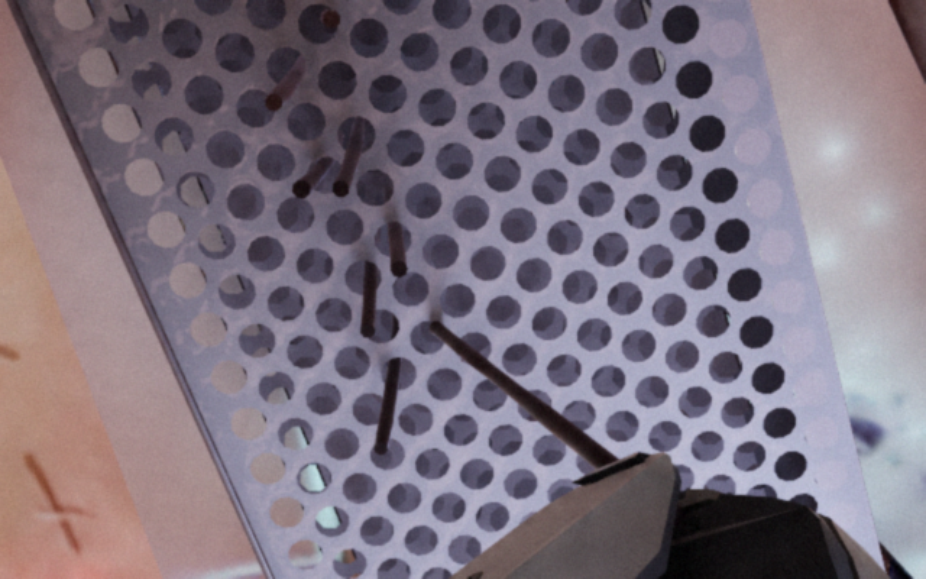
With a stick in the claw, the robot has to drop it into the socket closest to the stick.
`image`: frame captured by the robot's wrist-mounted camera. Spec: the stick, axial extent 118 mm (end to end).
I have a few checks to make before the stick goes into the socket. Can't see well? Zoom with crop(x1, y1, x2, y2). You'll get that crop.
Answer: crop(370, 250, 520, 400)
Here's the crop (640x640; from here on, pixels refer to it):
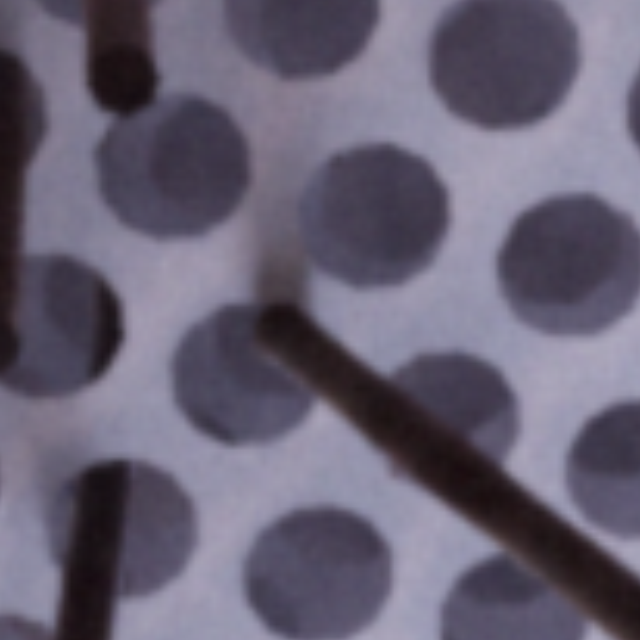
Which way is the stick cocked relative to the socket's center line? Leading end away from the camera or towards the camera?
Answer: away
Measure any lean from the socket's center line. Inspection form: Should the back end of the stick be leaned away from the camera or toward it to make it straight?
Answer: The back end should be leaned 6° away from the camera.
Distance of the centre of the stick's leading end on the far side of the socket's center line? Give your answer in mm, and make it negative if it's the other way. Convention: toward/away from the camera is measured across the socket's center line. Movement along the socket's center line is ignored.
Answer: -2.3
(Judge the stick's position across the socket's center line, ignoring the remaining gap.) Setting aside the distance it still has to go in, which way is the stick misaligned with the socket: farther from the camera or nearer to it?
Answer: Nearer
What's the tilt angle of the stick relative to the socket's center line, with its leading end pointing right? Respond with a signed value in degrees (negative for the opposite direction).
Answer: -12
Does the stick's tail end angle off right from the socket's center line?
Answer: yes
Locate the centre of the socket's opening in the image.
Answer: [246, 374]
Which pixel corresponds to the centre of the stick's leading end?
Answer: [282, 332]
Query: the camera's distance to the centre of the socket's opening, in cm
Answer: 23.8 cm
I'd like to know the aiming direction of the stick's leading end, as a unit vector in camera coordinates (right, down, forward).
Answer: [-0.26, -0.15, 0.95]
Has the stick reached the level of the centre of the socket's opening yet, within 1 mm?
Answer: yes
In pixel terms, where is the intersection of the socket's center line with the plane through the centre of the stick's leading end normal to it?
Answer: [247, 380]
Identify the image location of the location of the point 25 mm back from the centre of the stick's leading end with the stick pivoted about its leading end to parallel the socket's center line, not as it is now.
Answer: [310, 503]
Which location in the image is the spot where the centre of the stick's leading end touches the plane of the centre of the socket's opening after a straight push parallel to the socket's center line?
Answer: [281, 327]
